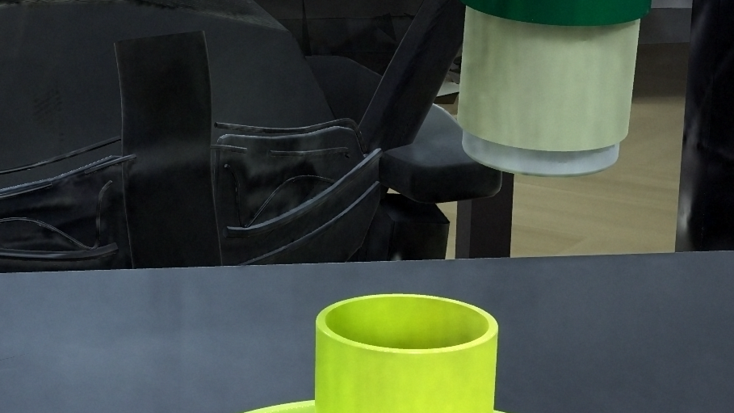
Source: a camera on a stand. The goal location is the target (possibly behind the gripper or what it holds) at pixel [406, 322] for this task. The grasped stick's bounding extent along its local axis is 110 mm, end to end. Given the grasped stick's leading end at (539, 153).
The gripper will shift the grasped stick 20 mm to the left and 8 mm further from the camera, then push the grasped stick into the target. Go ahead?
Not yet. Tilt the grasped stick's back end 2 degrees to the left and 4 degrees further from the camera, pivoting on its bottom. Then make that move, and guide it straight in.
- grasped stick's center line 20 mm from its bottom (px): (550, 32)
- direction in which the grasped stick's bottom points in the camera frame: [-0.03, 0.93, 0.37]
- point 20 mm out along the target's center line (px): (410, 208)
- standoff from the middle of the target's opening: 32 mm
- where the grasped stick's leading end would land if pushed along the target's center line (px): (529, 344)
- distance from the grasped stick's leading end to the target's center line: 22 mm
